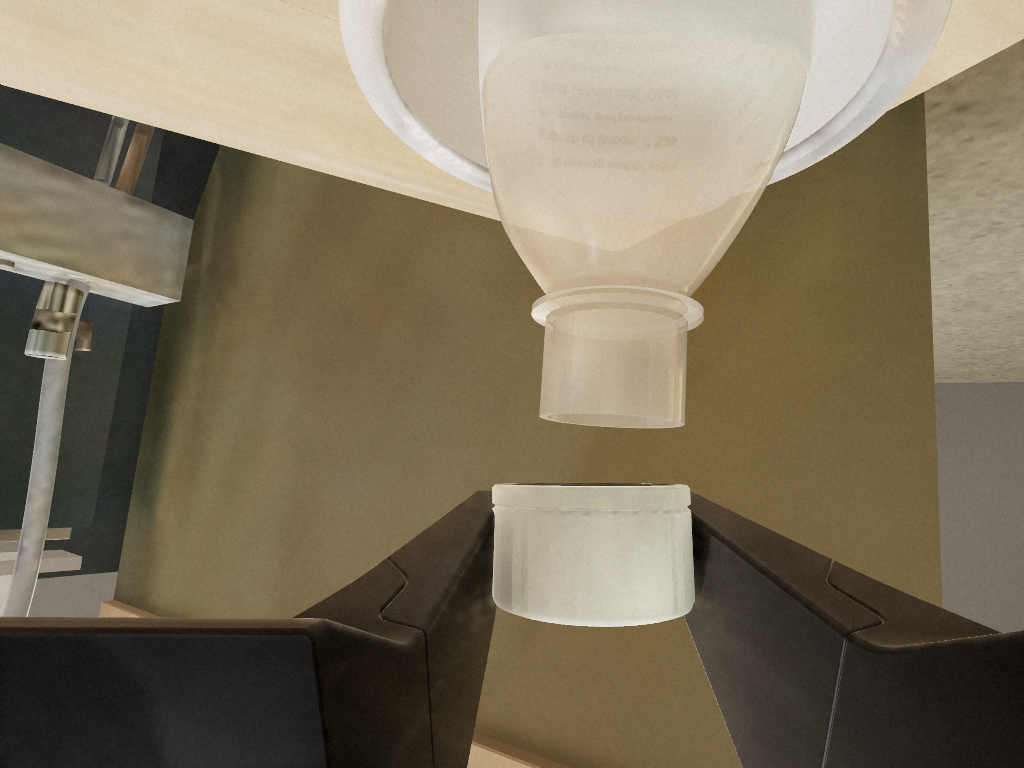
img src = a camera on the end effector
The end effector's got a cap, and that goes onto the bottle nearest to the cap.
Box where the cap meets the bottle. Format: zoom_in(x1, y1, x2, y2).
zoom_in(410, 360, 760, 710)
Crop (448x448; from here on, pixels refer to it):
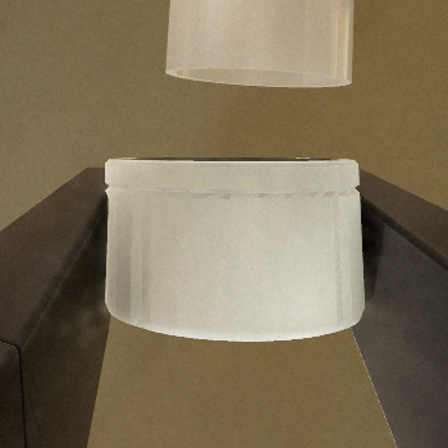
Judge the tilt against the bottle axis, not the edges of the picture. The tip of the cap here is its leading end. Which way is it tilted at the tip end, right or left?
left
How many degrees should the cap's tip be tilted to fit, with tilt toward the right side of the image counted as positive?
4°
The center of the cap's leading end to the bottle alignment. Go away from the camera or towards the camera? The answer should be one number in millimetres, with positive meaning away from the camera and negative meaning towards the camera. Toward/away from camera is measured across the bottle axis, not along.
2.5
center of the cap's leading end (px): [228, 159]
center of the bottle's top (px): [256, 78]
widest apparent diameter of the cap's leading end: 253 px
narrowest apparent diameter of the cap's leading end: 6 px
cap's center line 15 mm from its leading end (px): [231, 278]
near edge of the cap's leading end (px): [226, 161]
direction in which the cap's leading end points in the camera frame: [0.00, -0.99, 0.15]
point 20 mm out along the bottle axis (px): [249, 229]
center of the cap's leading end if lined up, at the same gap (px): [252, 160]
